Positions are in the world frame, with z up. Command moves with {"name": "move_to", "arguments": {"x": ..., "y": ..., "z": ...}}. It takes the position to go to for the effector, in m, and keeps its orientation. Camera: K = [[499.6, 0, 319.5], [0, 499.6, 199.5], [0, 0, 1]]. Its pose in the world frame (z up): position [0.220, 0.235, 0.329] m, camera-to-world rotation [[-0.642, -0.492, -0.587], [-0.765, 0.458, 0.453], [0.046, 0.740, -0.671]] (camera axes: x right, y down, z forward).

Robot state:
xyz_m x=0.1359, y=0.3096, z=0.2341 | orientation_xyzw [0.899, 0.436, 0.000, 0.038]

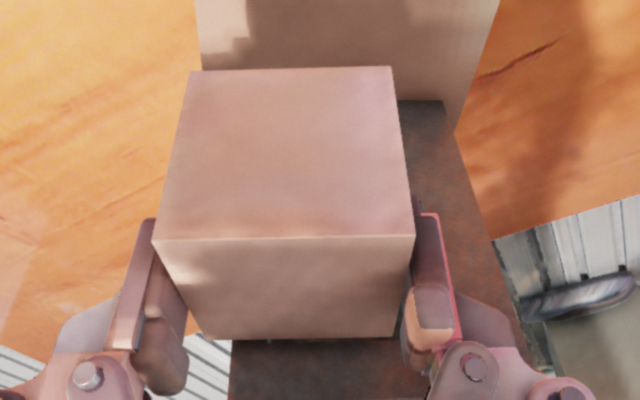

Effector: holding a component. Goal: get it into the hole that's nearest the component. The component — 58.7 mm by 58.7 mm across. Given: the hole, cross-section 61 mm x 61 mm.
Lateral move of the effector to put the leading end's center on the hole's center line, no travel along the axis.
{"name": "move_to", "arguments": {"x": 0.1228, "y": 0.2953, "z": 0.2321}}
